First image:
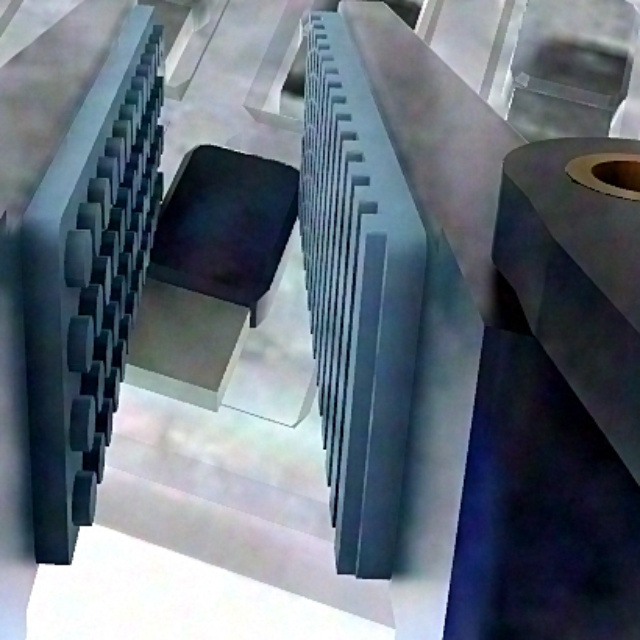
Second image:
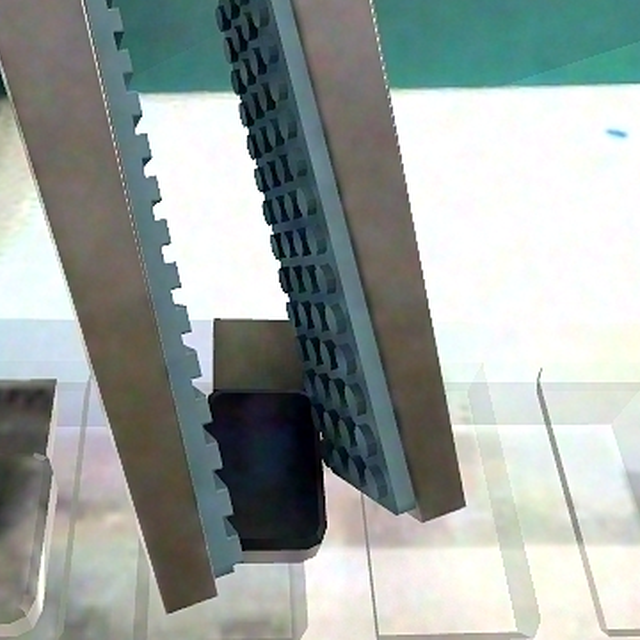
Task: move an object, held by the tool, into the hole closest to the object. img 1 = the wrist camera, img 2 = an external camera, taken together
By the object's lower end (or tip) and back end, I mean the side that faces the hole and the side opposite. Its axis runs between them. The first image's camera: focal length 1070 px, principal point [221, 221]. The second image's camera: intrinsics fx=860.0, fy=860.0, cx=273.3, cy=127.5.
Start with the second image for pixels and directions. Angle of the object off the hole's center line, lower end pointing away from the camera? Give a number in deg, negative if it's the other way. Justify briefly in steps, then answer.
If it were straight, the object would be seen about 24° from end-on
It's seen about 22° from end-on
Its back end leans 24 - 22 = 2° toward the camera, so its lower end points away from the camera
Answer: +2
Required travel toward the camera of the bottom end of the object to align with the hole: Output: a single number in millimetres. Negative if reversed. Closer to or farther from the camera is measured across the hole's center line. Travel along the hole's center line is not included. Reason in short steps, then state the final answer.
The second image: lower end at [257, 442], hole at [221, 488]
The first image: lower end at [210, 287], hole at [264, 265]
Let g be the gap along the axis, d the offset away from the second image's camera, and s the offset to the right in the second image
s ≈ 3.7 mm
In the second image it looks 5.8 mm out along the axis: 0.36 g + 0.93 d - 0.04 s = 5.8
In the first image it looks -2.7 mm out along the axis: 0.52 g - 0.78 d + 0.34 s = -2.7
Solving: g = 1.3 mm, d = 5.9 mm
Answer: +5.9
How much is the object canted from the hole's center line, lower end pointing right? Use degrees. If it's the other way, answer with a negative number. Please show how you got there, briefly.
Lower end at [257, 442]
10 mm back along its center line: [264, 410]
If it were straight, that would be at [263, 407]
The difference has a component of 1.4 px right
At about 8.36 px/mm, that's 1.4 / 8.36 = 0.2 mm
Its back end leans asin(0.2 / 10) = 1° that way, so its lower end points left
Answer: -1
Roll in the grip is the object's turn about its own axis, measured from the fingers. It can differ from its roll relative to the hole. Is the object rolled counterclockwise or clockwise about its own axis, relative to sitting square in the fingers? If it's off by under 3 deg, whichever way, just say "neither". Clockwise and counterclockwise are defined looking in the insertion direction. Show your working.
Across its lower end, its midline runs from [201, 442] to [313, 442]
Square in the fingers, that would run from [203, 459] to [309, 426]
So it's rolled about 17° clockwise
Answer: clockwise
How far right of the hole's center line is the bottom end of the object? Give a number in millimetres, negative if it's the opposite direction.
+3.7
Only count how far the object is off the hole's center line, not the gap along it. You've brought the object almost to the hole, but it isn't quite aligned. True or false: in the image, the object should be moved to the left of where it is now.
True
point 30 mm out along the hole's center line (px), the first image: [274, 88]
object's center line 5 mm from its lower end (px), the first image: [209, 261]
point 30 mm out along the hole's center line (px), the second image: [233, 373]
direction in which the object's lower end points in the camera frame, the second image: [-0.10, 0.66, 0.75]
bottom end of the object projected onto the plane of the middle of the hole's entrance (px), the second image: [257, 446]
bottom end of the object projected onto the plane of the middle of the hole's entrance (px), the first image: [210, 292]
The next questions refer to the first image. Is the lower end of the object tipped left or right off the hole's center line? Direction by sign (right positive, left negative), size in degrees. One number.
0
